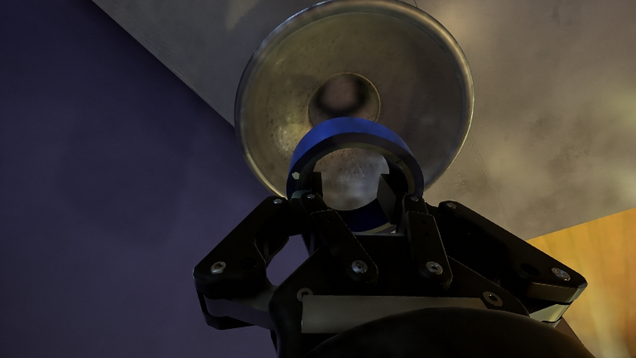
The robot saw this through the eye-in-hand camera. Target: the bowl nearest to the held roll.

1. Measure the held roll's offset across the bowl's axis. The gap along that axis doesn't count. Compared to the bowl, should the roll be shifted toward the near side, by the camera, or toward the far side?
Toward the near side, 10 mm.
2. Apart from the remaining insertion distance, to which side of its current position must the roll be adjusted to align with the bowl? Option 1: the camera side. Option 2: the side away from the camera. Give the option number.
1
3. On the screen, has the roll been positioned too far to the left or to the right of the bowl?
It has been positioned too far to the left.
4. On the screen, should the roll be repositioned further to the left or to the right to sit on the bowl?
It should be repositioned further to the right.
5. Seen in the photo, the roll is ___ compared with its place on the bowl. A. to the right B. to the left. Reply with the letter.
B
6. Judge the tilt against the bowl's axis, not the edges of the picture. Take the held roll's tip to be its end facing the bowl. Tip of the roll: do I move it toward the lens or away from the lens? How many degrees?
Toward the lens, 5°
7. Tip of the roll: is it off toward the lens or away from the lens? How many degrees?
Away from the lens, 5°
